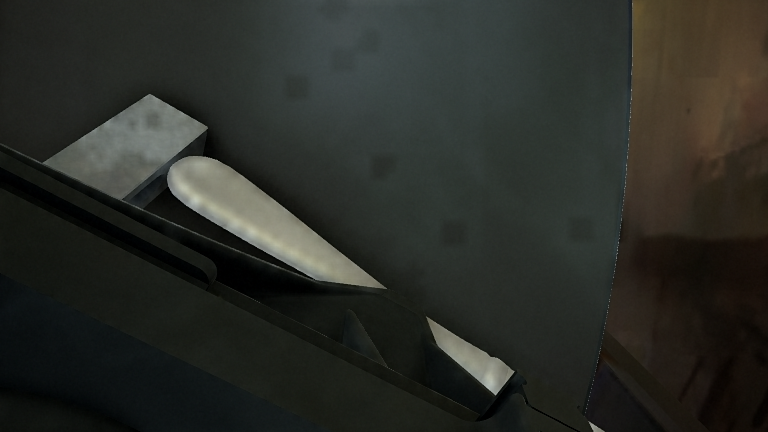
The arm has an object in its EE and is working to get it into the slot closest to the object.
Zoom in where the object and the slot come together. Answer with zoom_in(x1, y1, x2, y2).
zoom_in(60, 0, 400, 340)
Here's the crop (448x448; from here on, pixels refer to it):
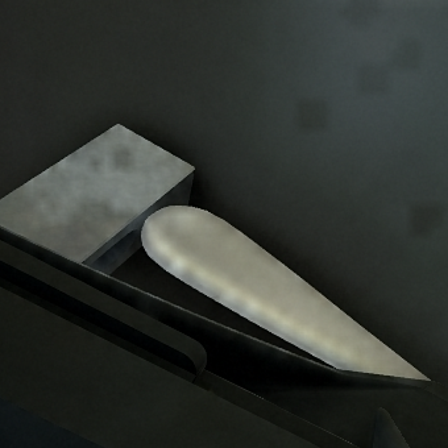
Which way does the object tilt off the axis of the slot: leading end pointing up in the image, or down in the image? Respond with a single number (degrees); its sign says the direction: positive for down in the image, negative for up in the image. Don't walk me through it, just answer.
-4
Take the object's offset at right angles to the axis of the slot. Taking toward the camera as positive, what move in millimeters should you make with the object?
6.3 mm
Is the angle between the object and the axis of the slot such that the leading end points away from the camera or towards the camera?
away
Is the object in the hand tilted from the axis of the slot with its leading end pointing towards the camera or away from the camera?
away
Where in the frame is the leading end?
(152, 215)
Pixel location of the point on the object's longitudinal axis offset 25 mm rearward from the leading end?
(241, 274)
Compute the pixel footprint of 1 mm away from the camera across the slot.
1.8
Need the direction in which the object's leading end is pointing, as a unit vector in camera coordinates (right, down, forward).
[-0.84, -0.55, 0.05]
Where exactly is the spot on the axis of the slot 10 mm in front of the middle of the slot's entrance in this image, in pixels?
(147, 281)
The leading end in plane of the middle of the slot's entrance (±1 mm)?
yes
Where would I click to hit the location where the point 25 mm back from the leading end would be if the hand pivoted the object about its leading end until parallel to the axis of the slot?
(246, 268)
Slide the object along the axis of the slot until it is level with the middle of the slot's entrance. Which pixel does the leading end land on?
(149, 213)
